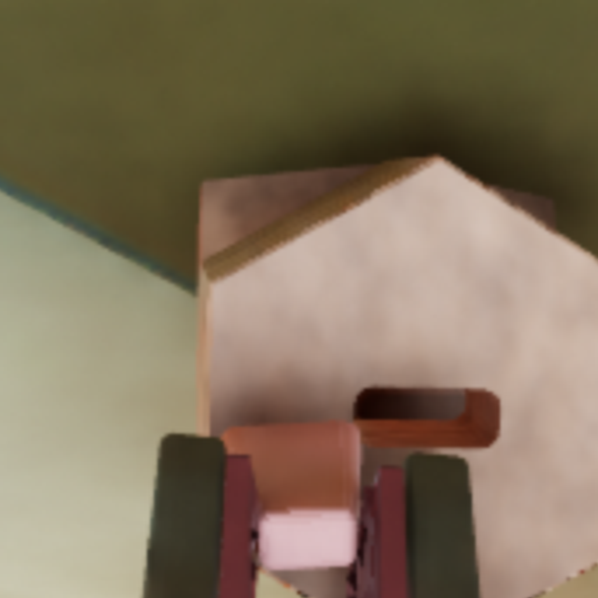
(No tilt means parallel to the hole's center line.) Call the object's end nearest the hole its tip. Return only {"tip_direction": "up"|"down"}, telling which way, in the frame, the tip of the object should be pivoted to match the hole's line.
{"tip_direction": "down"}
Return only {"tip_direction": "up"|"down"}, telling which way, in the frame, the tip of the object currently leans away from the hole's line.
{"tip_direction": "up"}
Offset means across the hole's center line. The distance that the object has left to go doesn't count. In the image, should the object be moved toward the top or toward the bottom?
Top
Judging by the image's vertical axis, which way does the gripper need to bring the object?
Up
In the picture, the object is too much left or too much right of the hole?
Too much left
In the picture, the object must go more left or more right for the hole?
More right
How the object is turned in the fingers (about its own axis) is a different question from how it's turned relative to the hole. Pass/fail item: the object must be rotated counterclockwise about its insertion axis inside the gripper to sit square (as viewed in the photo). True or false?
False
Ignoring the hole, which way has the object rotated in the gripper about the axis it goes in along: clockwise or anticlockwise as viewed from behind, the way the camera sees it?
anticlockwise
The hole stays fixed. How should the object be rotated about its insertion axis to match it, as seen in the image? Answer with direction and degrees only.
clockwise 5 degrees
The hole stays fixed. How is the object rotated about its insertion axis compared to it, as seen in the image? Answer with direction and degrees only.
counterclockwise 5 degrees
